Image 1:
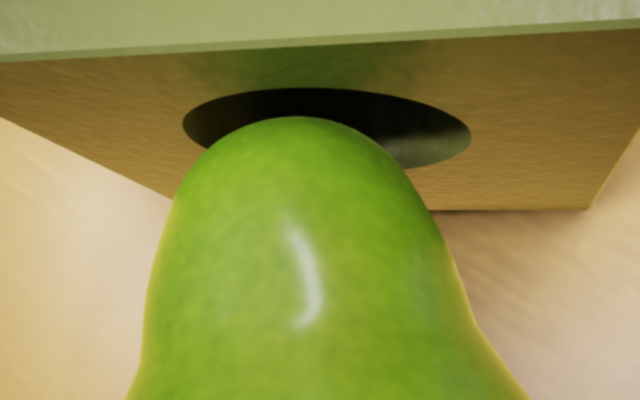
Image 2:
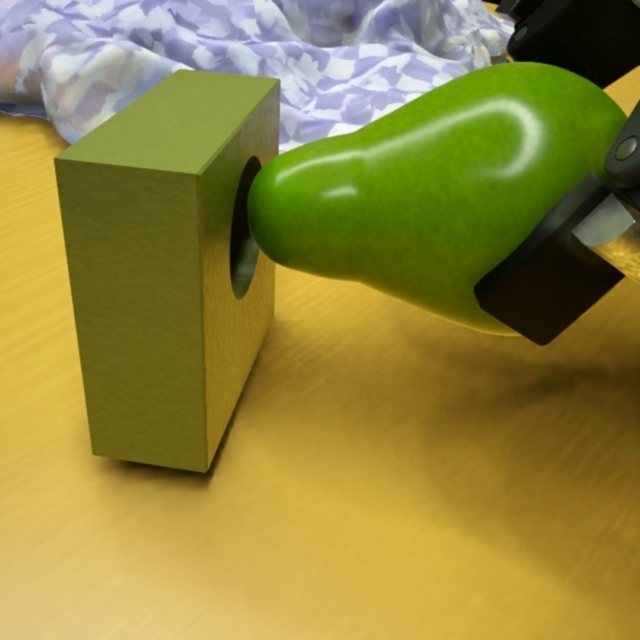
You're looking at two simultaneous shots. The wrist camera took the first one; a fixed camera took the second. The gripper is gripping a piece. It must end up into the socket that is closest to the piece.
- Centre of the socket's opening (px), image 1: [325, 139]
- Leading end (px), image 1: [280, 132]
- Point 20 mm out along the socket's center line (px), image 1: [318, 290]
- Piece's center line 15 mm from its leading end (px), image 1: [295, 247]
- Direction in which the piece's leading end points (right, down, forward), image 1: [-0.14, -0.94, 0.31]
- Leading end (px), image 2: [248, 212]
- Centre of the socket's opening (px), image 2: [248, 228]
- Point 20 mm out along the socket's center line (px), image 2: [323, 237]
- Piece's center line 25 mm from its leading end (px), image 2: [346, 209]
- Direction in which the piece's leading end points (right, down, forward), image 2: [-1.00, 0.04, -0.03]
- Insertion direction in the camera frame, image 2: [-0.99, -0.13, 0.11]
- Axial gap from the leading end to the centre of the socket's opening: 1.0 mm
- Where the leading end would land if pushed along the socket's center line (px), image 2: [244, 212]
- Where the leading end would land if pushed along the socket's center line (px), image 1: [281, 125]

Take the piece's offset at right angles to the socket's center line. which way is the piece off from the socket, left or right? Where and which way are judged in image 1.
left

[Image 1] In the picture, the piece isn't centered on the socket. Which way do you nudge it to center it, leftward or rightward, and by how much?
Rightward, 5.8 mm

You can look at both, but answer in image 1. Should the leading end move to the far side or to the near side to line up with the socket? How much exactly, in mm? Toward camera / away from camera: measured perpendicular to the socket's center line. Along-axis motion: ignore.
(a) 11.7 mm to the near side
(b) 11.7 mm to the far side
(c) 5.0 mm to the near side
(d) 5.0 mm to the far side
d

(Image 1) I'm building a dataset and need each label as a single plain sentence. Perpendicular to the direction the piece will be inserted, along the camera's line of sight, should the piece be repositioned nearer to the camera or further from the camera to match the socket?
It should be repositioned further from the camera.

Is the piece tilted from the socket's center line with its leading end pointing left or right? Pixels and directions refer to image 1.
Left

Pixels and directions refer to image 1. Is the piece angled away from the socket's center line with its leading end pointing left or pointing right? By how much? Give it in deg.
Left, 10°

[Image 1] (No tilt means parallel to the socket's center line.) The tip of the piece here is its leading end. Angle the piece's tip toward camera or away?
toward

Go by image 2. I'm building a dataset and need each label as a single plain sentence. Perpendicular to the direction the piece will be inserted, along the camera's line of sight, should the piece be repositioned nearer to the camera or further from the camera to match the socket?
It should be repositioned further from the camera.
